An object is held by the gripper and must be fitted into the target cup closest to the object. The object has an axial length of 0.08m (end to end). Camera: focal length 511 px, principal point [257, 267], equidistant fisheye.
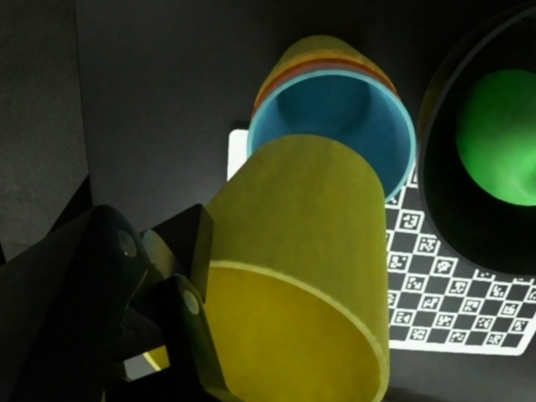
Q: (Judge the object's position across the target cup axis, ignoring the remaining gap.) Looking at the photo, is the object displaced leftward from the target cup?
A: Yes
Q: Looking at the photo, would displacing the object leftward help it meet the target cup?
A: No
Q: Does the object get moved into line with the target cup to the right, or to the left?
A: right
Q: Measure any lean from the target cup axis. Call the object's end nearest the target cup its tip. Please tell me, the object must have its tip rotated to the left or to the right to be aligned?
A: To the left.
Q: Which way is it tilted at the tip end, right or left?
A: right
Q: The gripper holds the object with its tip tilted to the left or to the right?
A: The tip is tilted to the right.
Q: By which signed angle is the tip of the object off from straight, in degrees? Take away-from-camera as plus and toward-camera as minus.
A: -5°
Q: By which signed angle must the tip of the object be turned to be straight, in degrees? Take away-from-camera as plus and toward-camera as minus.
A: +5°
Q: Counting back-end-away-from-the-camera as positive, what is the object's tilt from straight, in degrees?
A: 5 degrees
